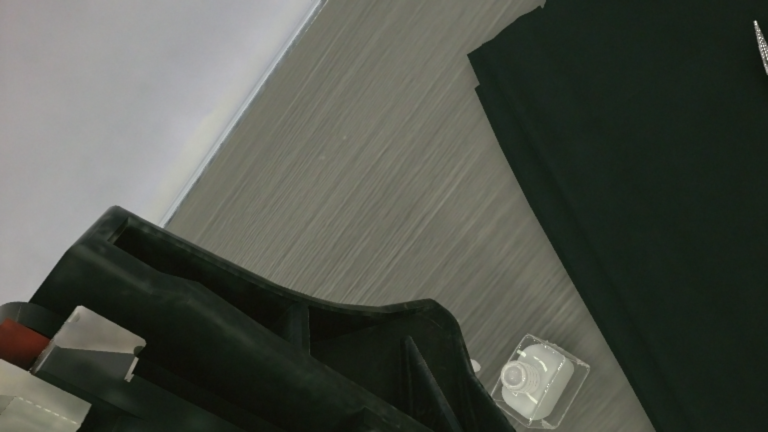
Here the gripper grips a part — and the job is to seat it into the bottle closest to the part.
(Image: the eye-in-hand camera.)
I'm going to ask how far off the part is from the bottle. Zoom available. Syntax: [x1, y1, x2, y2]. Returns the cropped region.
[460, 320, 560, 420]
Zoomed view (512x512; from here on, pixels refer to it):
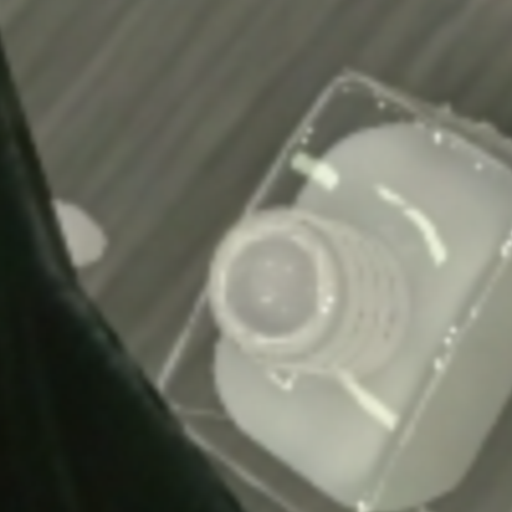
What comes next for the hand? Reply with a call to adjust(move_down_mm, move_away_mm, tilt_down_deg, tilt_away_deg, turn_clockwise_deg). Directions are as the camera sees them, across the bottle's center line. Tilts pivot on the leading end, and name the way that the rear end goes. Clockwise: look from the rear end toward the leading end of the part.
adjust(-0.2, -2.1, 1, -8, 0)
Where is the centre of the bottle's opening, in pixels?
(269, 285)
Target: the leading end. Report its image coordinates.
(93, 244)
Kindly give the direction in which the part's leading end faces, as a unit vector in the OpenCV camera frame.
[0.69, 0.33, 0.65]
